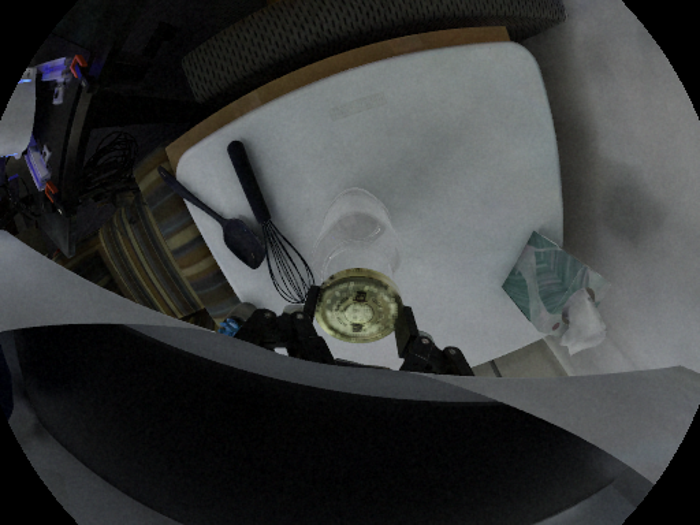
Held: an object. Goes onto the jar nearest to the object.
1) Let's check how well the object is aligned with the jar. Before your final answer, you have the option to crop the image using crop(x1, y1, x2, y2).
crop(270, 190, 430, 350)
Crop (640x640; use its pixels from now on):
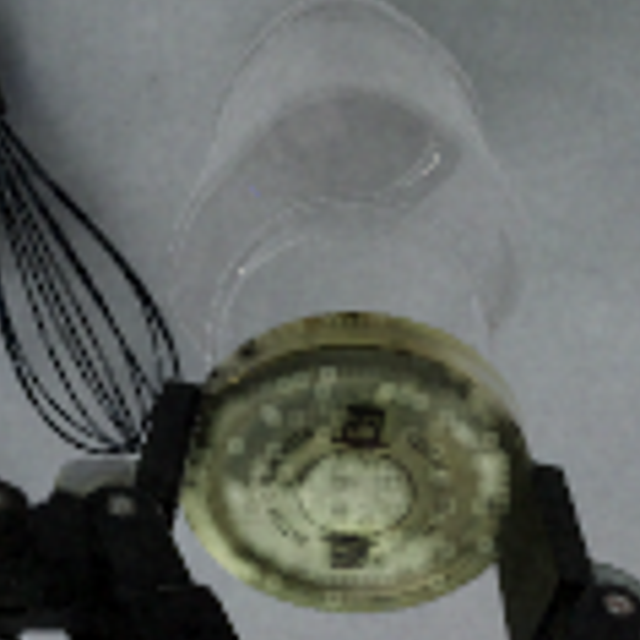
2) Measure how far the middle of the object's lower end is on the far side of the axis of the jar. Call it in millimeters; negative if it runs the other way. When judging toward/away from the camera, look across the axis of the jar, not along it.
+9
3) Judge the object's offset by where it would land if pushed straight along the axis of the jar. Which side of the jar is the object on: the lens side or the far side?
the far side
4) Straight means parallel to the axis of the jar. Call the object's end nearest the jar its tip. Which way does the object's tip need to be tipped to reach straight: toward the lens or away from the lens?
Away from the lens, by 4°.
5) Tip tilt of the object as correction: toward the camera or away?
As correction, the tip should be tilted 4° away from the camera.
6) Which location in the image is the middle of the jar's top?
[353, 360]
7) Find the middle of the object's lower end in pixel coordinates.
[355, 458]
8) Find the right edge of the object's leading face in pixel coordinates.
[526, 454]
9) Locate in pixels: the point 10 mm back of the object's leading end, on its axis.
[354, 493]
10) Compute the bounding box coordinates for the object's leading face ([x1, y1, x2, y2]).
[184, 309, 526, 578]
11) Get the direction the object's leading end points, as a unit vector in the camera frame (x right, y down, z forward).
[0.04, -0.51, 0.86]
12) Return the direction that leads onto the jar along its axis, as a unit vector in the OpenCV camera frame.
[0.01, -0.45, 0.89]
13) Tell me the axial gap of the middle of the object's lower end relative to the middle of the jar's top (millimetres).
22
